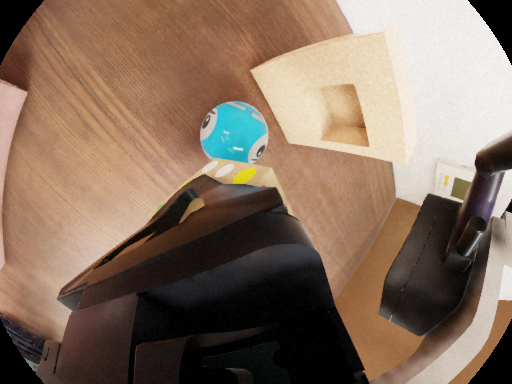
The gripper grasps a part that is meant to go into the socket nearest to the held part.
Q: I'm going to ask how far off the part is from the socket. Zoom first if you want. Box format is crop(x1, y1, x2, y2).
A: crop(180, 20, 480, 320)
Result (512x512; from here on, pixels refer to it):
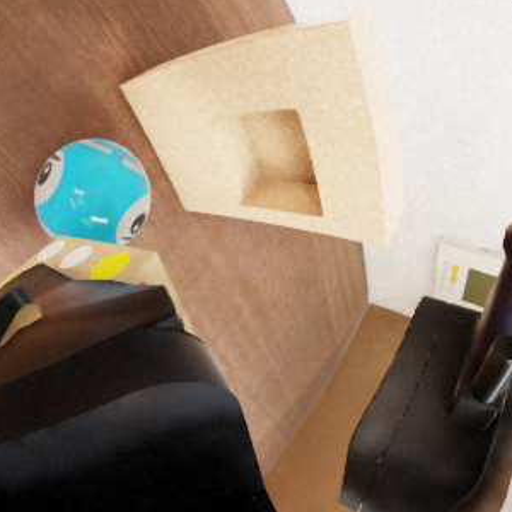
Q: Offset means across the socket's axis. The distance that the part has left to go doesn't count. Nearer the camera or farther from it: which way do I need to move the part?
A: Farther from it.
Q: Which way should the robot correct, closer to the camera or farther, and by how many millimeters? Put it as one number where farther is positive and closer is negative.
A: +10.6 mm
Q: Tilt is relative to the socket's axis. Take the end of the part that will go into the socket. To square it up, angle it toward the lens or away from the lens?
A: Toward the lens
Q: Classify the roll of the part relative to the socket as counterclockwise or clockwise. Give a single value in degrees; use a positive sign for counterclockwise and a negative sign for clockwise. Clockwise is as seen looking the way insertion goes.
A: 0.7
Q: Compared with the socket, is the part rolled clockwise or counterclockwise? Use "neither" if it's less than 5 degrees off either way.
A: neither
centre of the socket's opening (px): [263, 164]
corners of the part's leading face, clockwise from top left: [61, 233], [160, 248], [220, 382], [125, 334]
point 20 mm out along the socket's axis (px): [242, 184]
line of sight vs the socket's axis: 44.3 degrees
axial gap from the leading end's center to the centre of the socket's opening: 98.9 mm
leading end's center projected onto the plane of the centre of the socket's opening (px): [281, 160]
